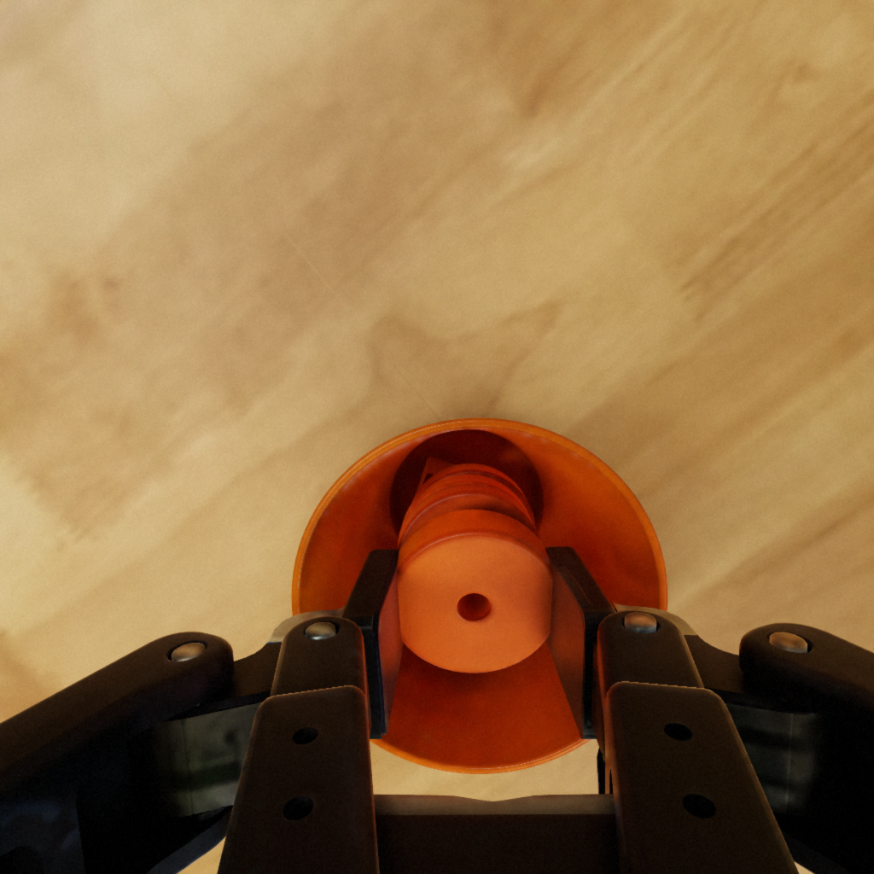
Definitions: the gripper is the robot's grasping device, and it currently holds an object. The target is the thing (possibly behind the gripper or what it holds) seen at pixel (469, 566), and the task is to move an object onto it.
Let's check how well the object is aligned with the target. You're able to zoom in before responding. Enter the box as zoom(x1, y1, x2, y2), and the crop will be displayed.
zoom(330, 420, 610, 700)
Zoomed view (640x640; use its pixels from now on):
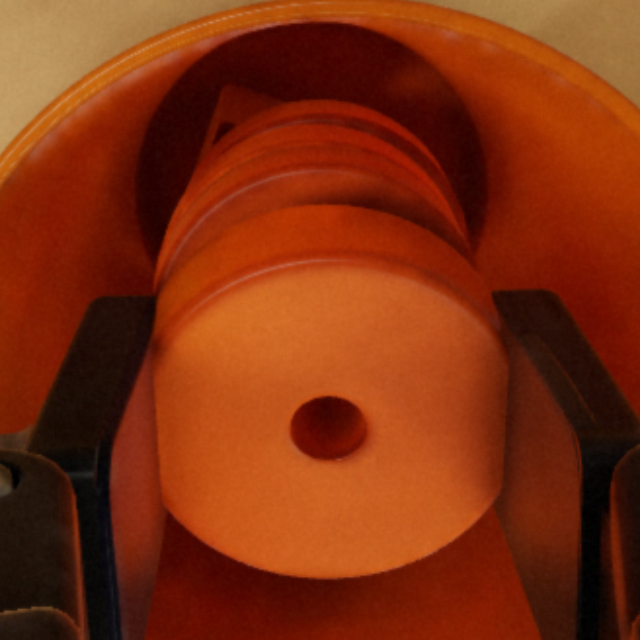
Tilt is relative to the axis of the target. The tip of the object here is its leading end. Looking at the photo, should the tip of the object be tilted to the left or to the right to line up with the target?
To the left.
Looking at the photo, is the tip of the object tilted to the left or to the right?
To the right.
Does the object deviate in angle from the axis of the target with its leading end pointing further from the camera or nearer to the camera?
nearer
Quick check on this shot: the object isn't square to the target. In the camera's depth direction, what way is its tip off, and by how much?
Toward the camera, 13°
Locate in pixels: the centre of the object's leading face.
[322, 363]
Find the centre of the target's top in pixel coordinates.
[319, 335]
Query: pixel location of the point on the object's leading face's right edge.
[508, 349]
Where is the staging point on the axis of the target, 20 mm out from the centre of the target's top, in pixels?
[327, 417]
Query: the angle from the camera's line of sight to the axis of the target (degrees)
22°
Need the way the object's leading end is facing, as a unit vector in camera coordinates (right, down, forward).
[0.02, -0.37, 0.93]
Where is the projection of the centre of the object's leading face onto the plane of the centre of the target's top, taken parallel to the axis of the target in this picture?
[320, 335]
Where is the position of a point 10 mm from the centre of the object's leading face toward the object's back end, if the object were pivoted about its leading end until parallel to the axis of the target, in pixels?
[327, 406]
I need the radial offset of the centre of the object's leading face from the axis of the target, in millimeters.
0 mm
